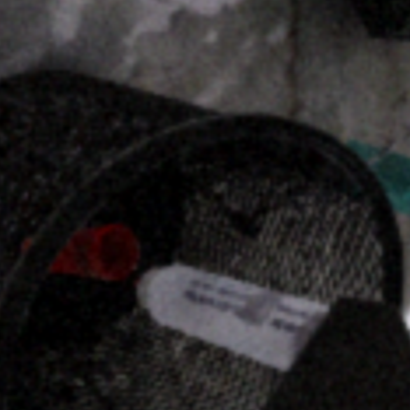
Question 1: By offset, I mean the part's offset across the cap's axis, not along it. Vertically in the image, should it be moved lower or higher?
Higher
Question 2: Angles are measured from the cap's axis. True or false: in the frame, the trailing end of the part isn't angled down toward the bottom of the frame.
False
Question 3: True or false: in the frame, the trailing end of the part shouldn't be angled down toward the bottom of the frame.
True
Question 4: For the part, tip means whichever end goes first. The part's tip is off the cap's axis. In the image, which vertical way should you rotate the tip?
Down
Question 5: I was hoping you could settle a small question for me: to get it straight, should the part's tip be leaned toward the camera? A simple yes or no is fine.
Yes
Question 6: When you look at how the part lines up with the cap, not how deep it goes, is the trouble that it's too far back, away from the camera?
No
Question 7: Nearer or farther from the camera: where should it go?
farther
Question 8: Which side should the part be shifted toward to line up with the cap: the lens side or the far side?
the far side
